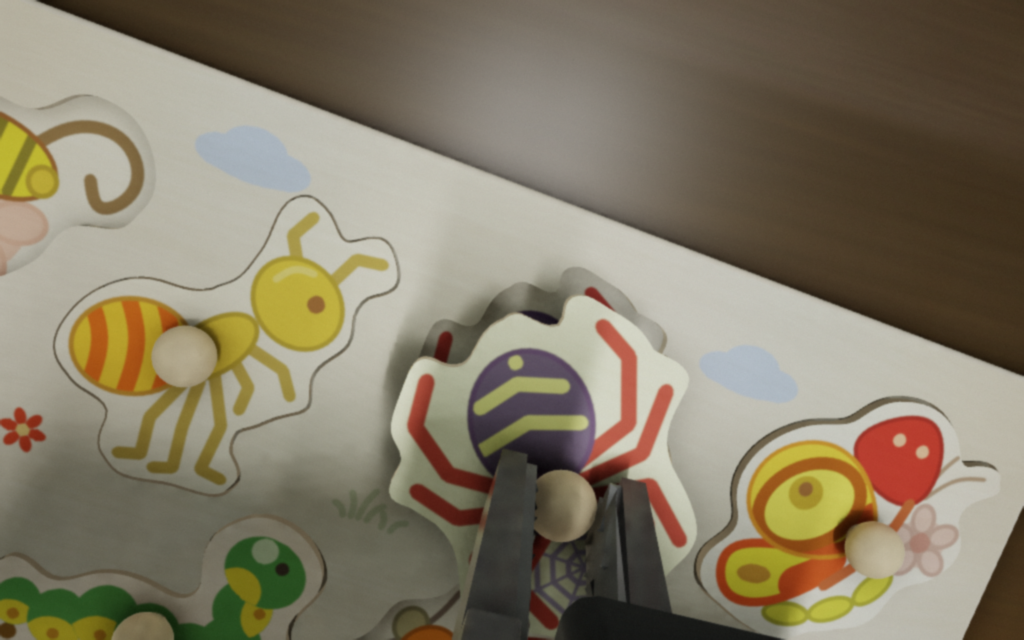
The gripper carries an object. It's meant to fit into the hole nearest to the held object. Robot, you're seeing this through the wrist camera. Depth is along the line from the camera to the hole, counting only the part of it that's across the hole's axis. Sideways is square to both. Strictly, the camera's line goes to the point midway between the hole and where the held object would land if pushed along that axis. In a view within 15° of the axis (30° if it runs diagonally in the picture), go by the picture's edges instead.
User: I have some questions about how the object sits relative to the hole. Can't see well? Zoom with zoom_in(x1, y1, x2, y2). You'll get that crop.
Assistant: zoom_in(190, 10, 820, 640)
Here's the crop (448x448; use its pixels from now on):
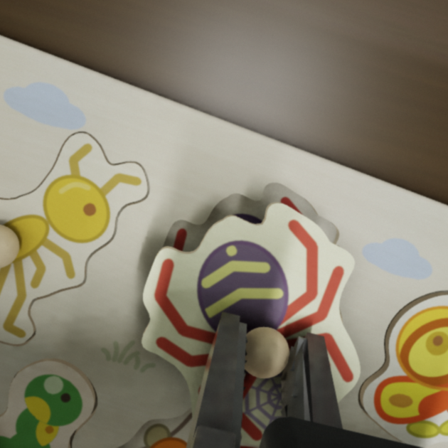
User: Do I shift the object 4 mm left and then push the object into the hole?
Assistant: No. That move goes the wrong way. Tilt the object's rear end 3° farther from the camera, pivoting on its leading end. Shift the object 4 mm right. Then guide it straight in.
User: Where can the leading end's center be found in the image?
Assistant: (256, 324)
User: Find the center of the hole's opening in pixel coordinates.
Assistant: (256, 288)
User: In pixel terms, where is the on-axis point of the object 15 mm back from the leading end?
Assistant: (263, 341)
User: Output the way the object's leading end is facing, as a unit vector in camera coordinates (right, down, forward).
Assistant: [-0.06, -0.11, 0.99]
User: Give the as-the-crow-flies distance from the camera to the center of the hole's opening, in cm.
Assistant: 19.7 cm
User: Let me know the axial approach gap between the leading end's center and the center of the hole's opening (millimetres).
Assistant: 30 mm
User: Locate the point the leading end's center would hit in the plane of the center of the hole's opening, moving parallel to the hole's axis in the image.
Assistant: (244, 294)
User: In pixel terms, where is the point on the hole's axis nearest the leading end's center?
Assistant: (271, 318)
